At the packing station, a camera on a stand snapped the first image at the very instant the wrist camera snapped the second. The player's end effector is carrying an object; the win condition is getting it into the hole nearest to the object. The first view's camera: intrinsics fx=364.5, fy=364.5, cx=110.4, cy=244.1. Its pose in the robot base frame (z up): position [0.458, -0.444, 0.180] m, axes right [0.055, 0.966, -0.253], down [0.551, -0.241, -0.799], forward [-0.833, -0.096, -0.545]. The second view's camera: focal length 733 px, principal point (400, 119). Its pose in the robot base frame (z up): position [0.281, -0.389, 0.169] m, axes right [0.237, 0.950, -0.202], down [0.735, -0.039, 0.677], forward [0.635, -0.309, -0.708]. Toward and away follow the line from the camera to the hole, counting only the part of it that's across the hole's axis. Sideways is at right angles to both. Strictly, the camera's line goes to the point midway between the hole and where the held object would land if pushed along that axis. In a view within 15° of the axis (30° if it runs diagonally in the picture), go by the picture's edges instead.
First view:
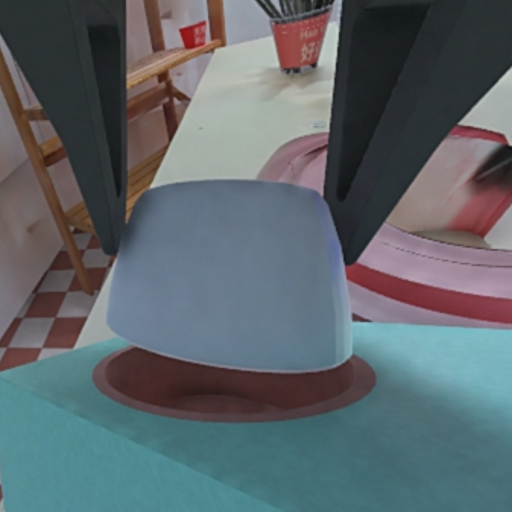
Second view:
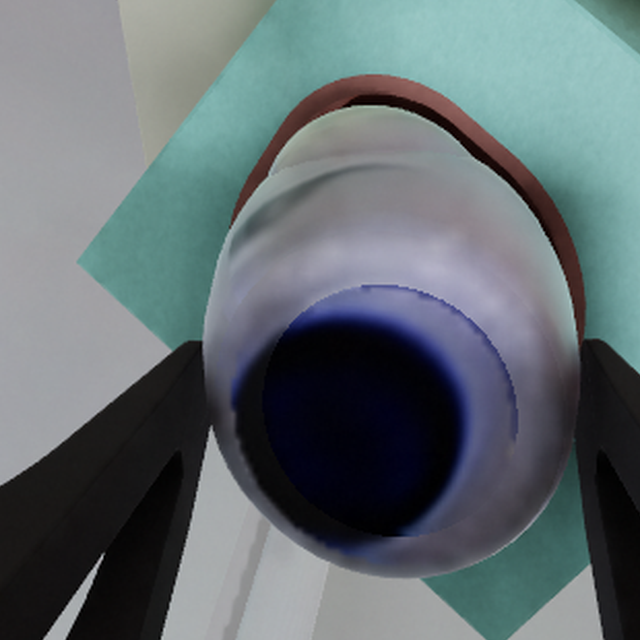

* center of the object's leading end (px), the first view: (215, 332)
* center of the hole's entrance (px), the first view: (216, 358)
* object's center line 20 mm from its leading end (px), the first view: (218, 262)
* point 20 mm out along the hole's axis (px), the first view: (207, 288)
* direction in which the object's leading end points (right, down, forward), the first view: [-0.06, 1.00, -0.01]
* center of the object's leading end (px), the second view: (396, 291)
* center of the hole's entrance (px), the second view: (400, 277)
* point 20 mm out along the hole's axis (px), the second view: (378, 316)
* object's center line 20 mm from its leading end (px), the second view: (394, 336)
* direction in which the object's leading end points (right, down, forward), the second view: [0.01, -0.11, 0.99]
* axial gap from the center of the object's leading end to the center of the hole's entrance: 7.5 mm
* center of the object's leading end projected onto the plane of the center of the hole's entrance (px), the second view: (403, 278)
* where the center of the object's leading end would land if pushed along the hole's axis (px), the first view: (218, 359)
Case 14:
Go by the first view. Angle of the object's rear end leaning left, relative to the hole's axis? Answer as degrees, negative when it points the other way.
-10
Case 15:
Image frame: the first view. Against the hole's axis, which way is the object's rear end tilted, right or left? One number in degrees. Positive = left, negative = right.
-10
